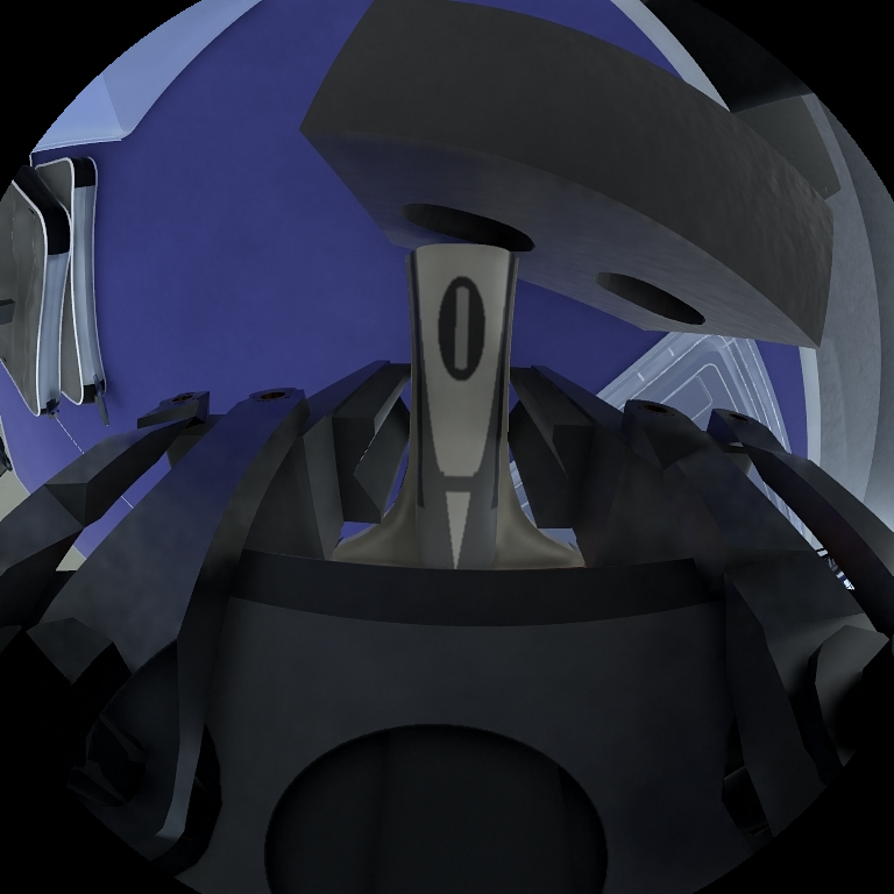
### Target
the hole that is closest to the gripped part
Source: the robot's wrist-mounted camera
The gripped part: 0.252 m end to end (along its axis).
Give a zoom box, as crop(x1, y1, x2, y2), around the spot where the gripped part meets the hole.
crop(210, 90, 720, 600)
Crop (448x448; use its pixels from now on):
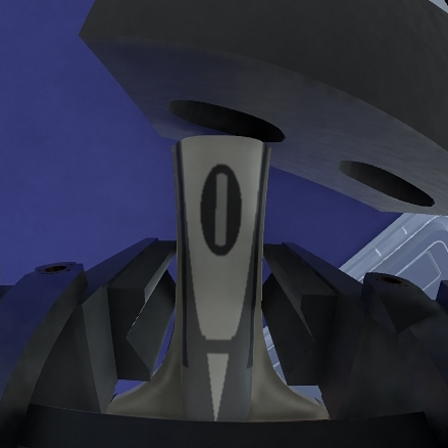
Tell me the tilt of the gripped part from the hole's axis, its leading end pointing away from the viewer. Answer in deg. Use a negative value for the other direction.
11
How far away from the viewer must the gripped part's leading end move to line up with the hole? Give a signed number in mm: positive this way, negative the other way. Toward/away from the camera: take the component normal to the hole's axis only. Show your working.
Leading end at [221, 147], hole at [225, 121]
Gap along the axis ≈ 6.1 mm
Pushed straight in, it lands at [226, 132]
Its miss has a component of 10.1 px away from the viewer
Scale that way ≈ 0.76 px/mm
Offset = 10.1 / 0.76 = 13.3 mm
Answer: -13.3
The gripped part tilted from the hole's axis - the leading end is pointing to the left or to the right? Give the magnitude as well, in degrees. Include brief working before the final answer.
Leading end at [221, 147]
50 mm back along its center line: [219, 285]
If it were straight, that would be at [184, 276]
The difference has a component of 34.2 px to the right
At about 2.77 px/mm, that's 34.2 / 2.77 = 12.3 mm
Its back end leans asin(12.3 / 50) = 14° that way, so its leading end points to the left
Answer: Left, 14°
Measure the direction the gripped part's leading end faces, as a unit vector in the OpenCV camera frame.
[0.02, -0.99, -0.15]
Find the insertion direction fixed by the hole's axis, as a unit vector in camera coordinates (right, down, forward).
[0.27, -0.91, -0.31]
